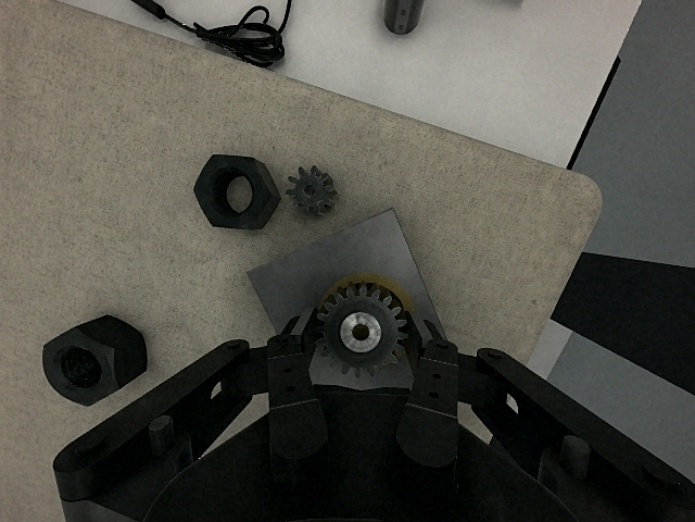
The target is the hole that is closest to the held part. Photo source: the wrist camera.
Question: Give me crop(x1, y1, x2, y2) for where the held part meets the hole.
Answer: crop(280, 210, 450, 380)
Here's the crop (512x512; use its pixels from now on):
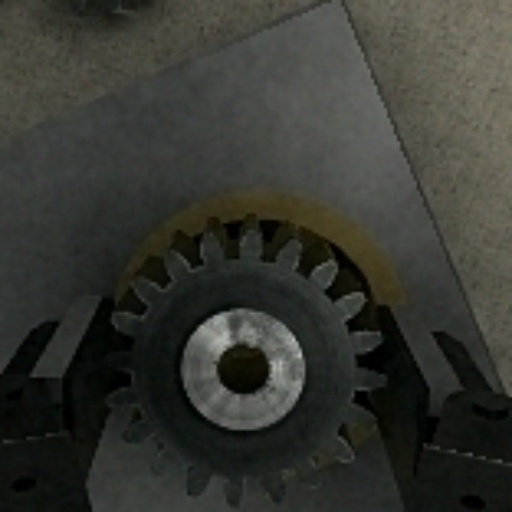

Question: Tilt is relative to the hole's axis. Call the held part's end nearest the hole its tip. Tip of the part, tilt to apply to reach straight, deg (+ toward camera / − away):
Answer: 5°

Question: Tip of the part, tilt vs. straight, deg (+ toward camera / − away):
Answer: -5°

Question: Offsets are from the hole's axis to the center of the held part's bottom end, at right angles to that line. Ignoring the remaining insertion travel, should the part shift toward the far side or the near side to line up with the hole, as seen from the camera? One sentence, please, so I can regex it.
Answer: It should shift toward the far side.

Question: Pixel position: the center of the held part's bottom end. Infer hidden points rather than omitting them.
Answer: x=243, y=336

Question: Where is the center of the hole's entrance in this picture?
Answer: x=258, y=338

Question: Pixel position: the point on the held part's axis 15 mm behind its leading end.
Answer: x=243, y=360

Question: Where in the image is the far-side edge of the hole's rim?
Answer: x=257, y=453

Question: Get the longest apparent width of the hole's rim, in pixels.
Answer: 246

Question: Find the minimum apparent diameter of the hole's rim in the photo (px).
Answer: 231

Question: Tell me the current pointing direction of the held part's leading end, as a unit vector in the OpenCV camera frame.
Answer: [0.06, -0.07, 1.00]

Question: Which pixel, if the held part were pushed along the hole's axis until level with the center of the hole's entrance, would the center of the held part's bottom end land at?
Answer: x=243, y=328
